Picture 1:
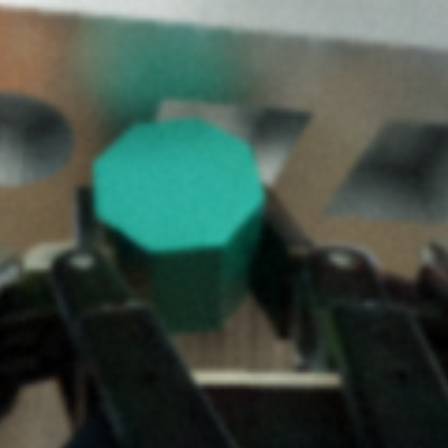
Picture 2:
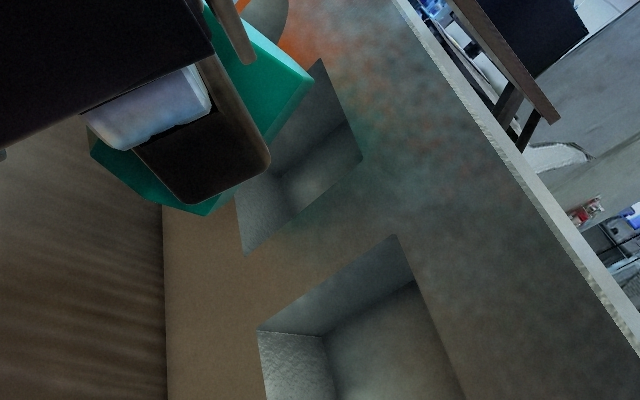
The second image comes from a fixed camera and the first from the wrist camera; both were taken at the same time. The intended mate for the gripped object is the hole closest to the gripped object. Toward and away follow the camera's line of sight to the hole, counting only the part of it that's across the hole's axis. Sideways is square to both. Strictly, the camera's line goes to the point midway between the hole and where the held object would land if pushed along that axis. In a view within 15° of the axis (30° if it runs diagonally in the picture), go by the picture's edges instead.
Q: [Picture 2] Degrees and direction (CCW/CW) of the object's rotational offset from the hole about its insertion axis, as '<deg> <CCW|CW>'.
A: 16 CCW
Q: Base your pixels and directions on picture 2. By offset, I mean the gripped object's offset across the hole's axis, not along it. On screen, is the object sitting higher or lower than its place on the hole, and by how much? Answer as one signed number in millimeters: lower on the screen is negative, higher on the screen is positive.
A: +3.2 mm
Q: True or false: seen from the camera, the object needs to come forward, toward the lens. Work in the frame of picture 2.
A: True
